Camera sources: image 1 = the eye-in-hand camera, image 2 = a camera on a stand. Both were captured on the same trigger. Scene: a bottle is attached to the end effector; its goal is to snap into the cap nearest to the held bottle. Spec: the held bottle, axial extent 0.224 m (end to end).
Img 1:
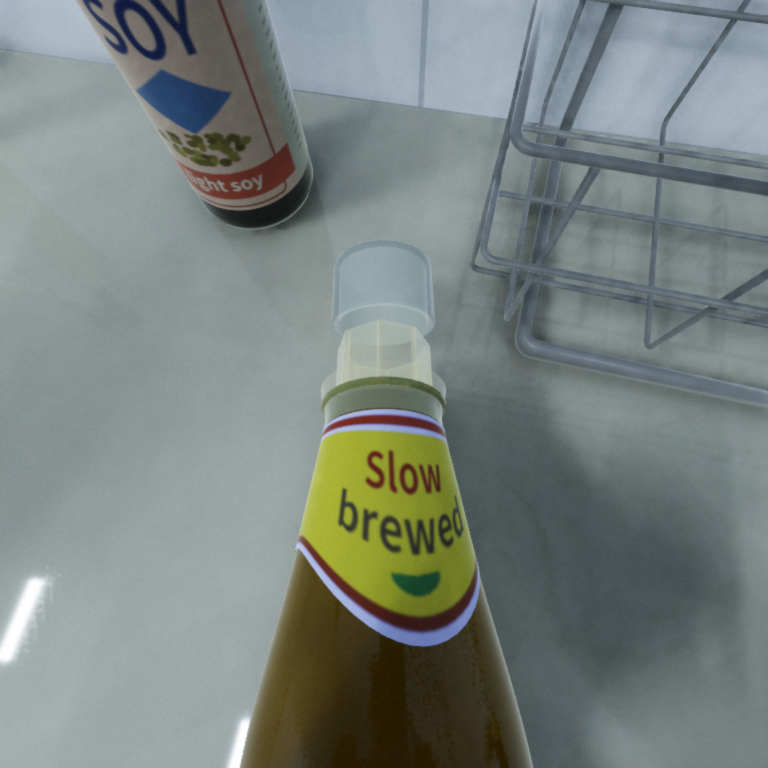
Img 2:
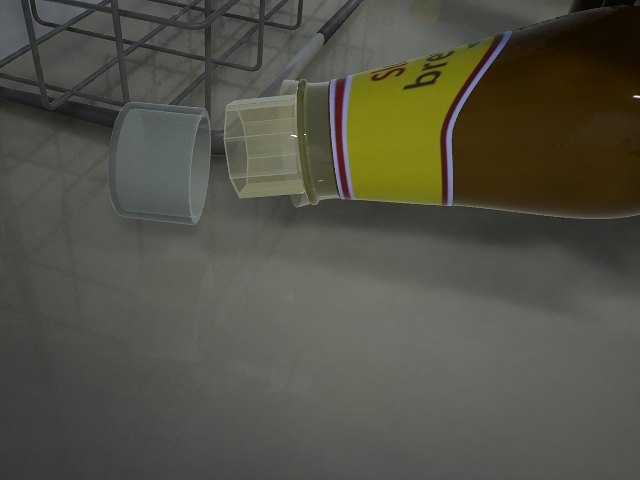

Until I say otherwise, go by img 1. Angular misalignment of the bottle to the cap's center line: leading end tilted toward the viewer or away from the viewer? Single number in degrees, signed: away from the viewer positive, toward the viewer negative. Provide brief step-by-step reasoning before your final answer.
If it were straight, the bottle would be seen about 68° from end-on
It's seen about 56° from end-on
Its rear end leans 68 - 56 = 12° toward the viewer, so its leading end points away from the viewer
Answer: 12
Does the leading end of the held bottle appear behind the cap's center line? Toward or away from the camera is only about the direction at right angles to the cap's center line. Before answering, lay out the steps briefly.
Img 1: leading end at (383, 347), cap at (383, 326)
Img 2: leading end at (236, 149), cap at (200, 167)
Let g be the gap along the axis, d the offset away from img 1's camera, and s the offset to the right in img 1
s ≈ 0.0 mm
In img 1 it looks 6.1 mm out along the axis: 0.91 g + 0.42 d = 6.1
In img 2 it looks -5.8 mm across the axis (down is positive): 0.85 d - 0.53 s = -5.8
Solving: g = 9.9 mm, d = -6.8 mm
Answer: No
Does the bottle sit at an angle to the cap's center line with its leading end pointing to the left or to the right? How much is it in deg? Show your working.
Leading end at (383, 347)
50 mm back along its center line: (384, 528)
If it were straight, that would be at (385, 531)
The difference has a component of 0.6 px to the left
At about 4.14 px/mm, that's 0.6 / 4.14 = 0.1 mm
Its rear end leans asin(0.1 / 50) = 0° that way
Answer: 0°
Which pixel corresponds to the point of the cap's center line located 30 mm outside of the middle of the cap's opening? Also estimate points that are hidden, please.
(384, 421)
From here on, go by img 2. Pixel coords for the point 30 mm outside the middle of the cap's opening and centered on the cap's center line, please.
(309, 178)
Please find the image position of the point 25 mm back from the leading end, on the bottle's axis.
(329, 140)
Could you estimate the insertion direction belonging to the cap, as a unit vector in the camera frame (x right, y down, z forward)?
[-0.99, -0.10, 0.00]
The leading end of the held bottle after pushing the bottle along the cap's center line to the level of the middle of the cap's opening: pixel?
(200, 145)
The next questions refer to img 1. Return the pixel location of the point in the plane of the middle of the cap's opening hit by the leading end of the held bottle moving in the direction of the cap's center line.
(383, 316)
